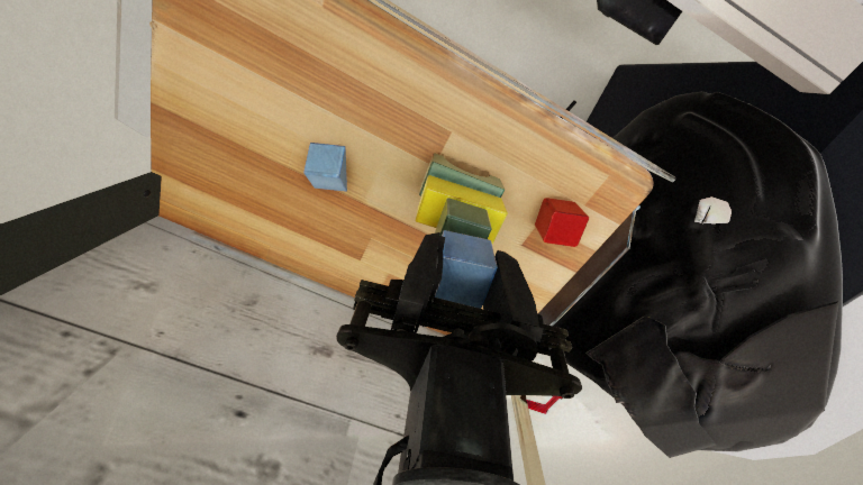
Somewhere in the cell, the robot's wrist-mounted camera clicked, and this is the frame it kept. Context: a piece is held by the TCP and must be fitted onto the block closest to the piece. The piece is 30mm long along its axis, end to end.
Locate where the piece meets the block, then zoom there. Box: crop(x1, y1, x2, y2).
crop(370, 190, 490, 310)
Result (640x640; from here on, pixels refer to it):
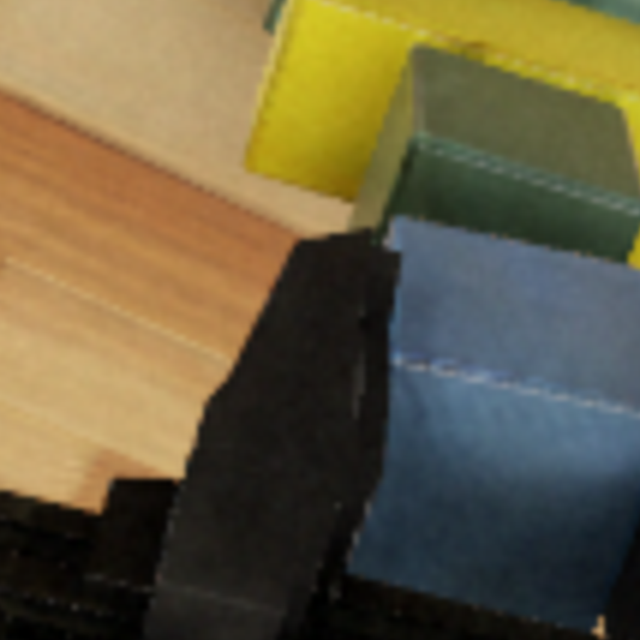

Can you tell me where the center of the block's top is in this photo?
(490, 278)

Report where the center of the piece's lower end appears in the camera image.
(488, 346)

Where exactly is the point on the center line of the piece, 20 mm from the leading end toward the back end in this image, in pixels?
(493, 445)

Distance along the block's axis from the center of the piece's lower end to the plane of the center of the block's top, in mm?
8.5 mm

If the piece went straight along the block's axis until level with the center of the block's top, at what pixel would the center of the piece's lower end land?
(485, 309)

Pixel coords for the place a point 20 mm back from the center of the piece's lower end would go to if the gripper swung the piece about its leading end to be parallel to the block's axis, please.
(494, 447)

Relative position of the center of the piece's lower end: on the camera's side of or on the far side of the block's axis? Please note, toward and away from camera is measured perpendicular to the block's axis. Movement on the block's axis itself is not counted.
far side

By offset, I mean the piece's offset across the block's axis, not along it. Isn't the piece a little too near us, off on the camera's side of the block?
No

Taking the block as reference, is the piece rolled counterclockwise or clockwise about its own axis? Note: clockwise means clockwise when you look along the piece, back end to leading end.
counterclockwise

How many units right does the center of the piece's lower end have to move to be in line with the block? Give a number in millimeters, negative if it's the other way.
0.8

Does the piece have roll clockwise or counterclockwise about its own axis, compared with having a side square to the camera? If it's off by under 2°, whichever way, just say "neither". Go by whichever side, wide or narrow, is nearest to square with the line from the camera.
clockwise

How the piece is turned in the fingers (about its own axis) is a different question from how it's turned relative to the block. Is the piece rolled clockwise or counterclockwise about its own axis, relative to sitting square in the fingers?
counterclockwise

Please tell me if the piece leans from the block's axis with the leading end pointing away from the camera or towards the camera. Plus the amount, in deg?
1° away

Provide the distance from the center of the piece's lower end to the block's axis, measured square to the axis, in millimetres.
4.2
